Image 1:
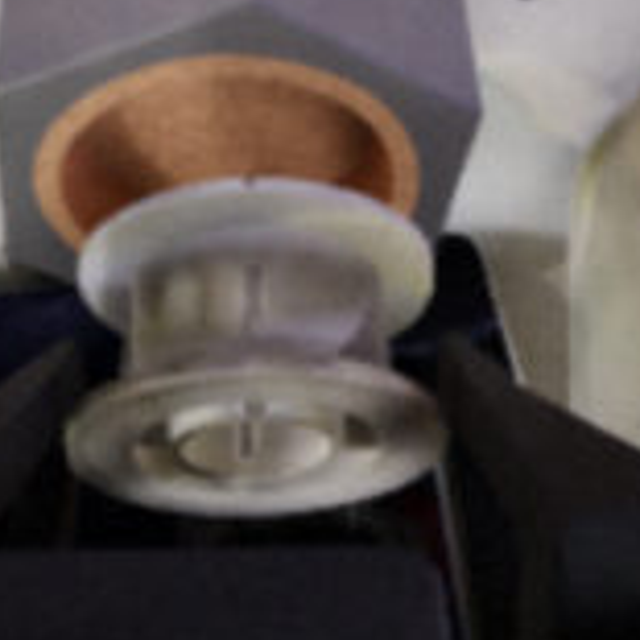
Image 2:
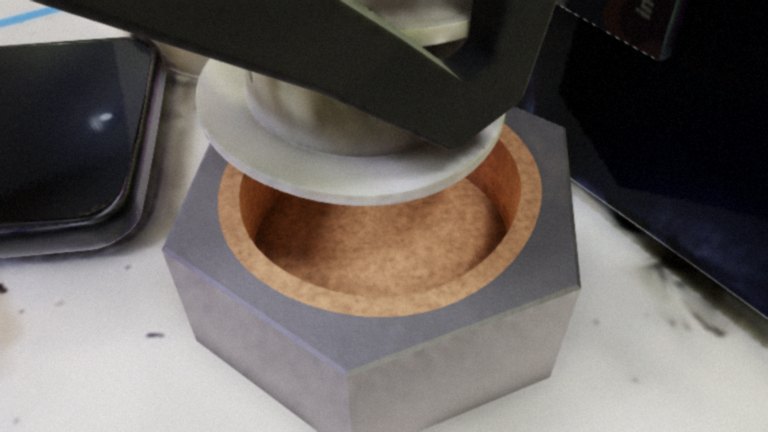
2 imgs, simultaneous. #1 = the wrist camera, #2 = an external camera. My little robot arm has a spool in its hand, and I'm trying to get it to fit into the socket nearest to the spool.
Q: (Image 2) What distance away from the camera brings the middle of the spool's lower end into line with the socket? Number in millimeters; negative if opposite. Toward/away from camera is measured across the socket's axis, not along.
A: -2.6
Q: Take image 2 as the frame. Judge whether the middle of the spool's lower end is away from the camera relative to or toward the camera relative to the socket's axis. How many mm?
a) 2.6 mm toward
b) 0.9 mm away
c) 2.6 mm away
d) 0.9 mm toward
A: c
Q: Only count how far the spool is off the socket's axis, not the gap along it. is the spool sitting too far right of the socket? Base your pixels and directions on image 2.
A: no
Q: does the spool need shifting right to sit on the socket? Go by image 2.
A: yes
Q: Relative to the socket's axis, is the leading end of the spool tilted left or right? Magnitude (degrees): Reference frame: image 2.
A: left, 5 degrees
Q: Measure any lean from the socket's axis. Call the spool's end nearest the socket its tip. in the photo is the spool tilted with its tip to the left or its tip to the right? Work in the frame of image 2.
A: left
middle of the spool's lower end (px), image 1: [258, 276]
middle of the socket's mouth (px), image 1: [230, 193]
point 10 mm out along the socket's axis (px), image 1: [230, 239]
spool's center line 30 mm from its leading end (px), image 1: [259, 449]
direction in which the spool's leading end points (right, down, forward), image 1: [-0.01, -0.85, 0.52]
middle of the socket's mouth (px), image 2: [380, 181]
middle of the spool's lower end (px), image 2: [354, 98]
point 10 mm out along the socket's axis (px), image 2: [380, 145]
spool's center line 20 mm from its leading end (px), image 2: [360, 2]
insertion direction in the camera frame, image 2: [0.00, 0.68, 0.73]
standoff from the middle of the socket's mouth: 19.7 mm
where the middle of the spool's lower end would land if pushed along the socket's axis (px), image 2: [357, 173]
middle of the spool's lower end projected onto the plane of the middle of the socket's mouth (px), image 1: [255, 181]
